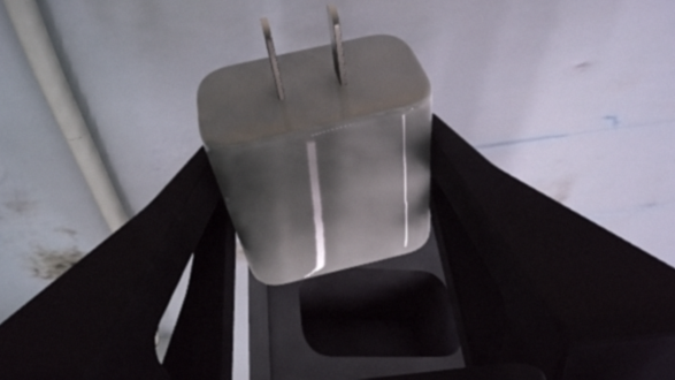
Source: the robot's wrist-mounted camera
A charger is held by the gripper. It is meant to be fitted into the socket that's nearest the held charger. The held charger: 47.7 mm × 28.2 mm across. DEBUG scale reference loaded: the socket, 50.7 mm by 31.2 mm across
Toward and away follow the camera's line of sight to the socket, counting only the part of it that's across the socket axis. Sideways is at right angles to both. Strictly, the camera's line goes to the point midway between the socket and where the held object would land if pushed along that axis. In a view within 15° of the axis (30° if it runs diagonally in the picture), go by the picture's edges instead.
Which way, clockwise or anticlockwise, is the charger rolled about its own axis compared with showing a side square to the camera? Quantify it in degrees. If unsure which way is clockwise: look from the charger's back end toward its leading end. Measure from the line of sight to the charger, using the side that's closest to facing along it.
5° anticlockwise
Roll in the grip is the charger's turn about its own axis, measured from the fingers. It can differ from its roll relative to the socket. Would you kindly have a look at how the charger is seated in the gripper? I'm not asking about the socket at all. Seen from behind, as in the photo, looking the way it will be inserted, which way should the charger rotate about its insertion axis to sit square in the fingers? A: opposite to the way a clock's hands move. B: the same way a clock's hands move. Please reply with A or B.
B
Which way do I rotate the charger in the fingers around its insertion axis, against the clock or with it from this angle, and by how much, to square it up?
With the clock, 9°
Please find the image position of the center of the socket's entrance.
[380, 309]
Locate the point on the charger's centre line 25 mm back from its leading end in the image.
[324, 164]
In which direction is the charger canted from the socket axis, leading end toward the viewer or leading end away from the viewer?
away
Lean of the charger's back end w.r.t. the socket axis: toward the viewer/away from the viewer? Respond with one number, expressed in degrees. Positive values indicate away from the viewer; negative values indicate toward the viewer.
-9
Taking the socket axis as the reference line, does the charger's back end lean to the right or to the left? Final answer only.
left
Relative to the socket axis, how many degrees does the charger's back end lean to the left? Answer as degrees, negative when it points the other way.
18
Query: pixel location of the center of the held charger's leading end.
[335, 230]
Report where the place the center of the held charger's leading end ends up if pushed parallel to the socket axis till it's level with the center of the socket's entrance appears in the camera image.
[311, 297]
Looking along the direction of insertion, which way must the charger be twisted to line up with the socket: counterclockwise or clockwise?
clockwise
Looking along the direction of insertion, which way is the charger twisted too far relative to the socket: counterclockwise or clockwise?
counterclockwise
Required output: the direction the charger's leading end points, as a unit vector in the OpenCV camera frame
[0.10, 0.70, 0.71]
